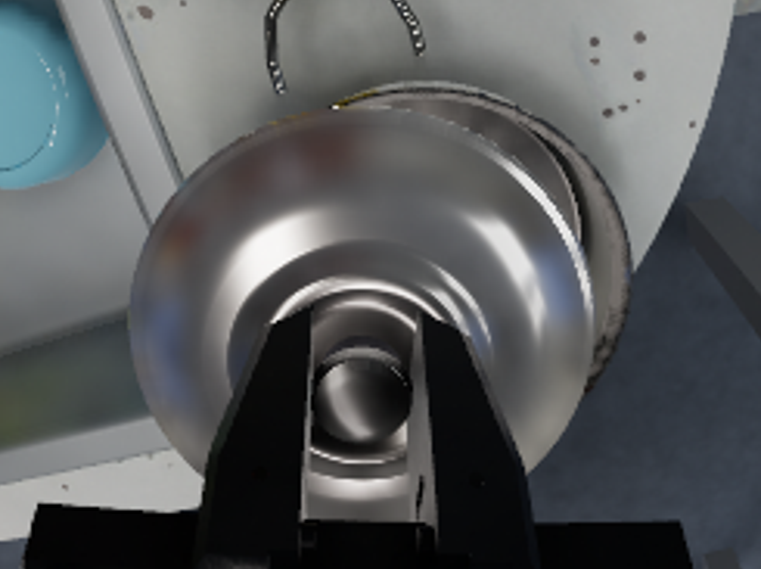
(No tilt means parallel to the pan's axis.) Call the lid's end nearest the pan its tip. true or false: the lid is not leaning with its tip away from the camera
false

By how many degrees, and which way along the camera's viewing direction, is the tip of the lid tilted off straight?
4° away from the camera

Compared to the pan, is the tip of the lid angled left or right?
Left.

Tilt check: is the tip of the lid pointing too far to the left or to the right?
left

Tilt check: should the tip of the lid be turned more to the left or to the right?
right

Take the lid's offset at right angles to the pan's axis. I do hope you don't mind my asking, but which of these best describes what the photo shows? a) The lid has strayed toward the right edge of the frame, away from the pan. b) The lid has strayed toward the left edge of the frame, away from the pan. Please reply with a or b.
b

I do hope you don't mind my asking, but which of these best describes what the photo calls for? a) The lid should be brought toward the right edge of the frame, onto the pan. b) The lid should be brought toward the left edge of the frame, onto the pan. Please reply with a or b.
a
